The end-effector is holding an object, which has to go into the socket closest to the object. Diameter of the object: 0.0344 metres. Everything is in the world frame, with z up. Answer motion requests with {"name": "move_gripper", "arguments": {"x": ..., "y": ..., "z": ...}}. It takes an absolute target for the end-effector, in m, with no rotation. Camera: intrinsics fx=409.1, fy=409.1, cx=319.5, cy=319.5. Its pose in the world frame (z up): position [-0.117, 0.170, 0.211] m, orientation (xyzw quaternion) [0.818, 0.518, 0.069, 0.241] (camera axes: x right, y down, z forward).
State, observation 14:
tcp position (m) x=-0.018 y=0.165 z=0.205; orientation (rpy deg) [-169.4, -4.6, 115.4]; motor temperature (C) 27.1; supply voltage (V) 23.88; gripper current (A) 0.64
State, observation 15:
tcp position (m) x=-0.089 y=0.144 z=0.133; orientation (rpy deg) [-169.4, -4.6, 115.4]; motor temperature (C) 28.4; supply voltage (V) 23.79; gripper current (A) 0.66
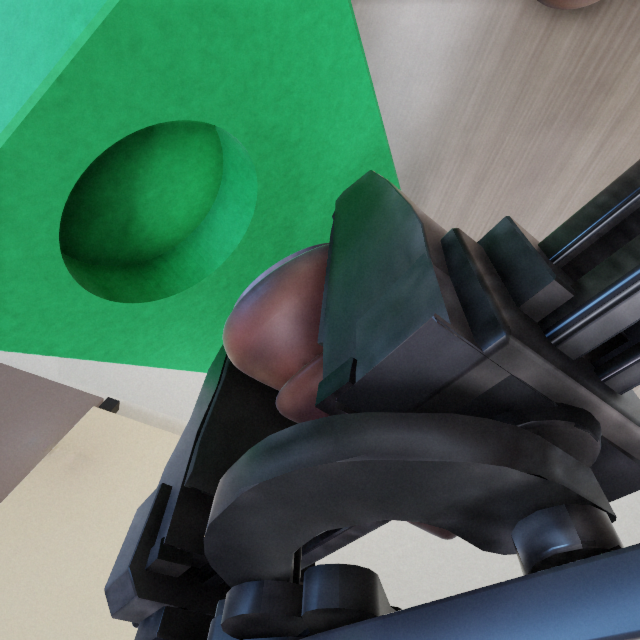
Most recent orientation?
[-169.4, -4.6, 115.4]
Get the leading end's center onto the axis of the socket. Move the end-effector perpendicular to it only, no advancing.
{"name": "move_gripper", "arguments": {"x": -0.098, "y": 0.141, "z": 0.148}}
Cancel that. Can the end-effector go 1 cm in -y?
{"name": "move_gripper", "arguments": {"x": -0.089, "y": 0.134, "z": 0.133}}
